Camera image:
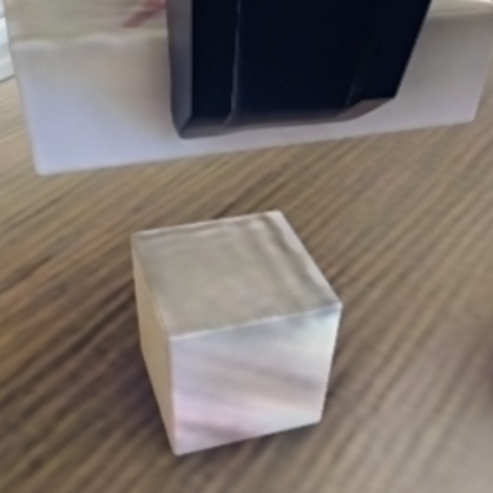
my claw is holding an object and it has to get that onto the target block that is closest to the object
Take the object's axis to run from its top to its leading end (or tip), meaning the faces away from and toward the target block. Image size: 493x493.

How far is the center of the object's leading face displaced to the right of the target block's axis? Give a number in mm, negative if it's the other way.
1

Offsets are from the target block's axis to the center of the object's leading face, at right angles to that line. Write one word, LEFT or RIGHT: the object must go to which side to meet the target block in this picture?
LEFT

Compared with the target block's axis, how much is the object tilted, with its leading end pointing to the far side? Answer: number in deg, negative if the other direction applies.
-1.5

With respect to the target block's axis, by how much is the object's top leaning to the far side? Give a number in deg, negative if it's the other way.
1.5

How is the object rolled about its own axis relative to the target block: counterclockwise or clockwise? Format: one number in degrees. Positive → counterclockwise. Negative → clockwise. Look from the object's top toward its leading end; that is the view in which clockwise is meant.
-0.5

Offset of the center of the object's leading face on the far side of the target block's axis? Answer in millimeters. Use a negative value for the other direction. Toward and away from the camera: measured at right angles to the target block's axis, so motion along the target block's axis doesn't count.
5

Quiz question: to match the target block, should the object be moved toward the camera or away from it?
Toward it

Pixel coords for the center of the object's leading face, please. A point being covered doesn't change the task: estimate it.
[241, 104]

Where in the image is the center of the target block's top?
[230, 265]

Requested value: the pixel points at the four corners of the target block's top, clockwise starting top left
[127, 230], [281, 207], [345, 304], [164, 339]

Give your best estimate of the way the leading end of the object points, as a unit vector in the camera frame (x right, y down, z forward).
[-0.02, 0.74, 0.68]

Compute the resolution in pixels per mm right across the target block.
6.0

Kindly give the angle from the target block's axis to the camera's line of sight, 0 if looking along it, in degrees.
52.7

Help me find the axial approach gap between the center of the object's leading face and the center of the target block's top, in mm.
25

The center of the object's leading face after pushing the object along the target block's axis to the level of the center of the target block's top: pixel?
[236, 247]
